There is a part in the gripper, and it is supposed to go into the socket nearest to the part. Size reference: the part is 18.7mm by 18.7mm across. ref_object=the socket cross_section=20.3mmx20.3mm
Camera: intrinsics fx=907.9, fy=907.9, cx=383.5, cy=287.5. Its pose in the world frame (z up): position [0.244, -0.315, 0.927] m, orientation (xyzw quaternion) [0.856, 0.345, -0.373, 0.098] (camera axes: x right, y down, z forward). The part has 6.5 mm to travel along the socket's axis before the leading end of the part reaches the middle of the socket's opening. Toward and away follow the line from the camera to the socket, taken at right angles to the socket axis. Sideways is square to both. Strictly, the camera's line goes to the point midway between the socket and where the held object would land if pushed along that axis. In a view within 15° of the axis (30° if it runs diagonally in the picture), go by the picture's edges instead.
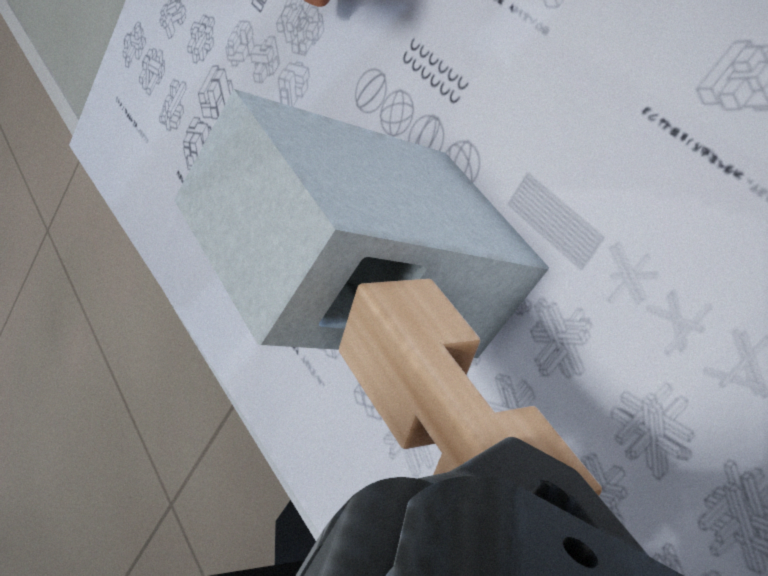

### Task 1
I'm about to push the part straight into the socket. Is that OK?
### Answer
Not yet. Tilt the part's rear end 7° further from the camera, pivoting on its leading end. Twist it 16° clockwise, as seen from its rear end. Shift the part 1.7 mm further from the camera. Then guide it straight in.

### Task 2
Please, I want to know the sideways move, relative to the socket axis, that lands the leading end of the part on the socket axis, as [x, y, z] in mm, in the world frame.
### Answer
[0.0, -0.6, -1.6]

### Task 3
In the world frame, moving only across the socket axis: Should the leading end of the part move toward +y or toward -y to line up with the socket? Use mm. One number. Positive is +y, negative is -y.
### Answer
-0.6

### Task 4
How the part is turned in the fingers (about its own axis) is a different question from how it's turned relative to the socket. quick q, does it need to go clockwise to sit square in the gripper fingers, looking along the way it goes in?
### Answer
yes

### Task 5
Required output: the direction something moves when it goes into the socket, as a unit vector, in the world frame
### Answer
[-1.00, 0.00, 0.00]

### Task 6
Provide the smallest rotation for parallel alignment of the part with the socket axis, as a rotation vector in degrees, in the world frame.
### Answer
[0, 6, -4]

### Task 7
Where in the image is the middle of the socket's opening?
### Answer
(373,296)

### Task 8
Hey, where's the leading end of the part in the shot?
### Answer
(383,313)

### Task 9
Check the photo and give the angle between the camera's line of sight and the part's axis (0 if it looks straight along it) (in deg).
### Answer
49

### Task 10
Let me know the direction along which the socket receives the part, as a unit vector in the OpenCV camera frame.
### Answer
[-0.48, -0.66, 0.57]

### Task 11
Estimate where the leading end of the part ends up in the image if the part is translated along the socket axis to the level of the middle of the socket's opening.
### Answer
(369,293)
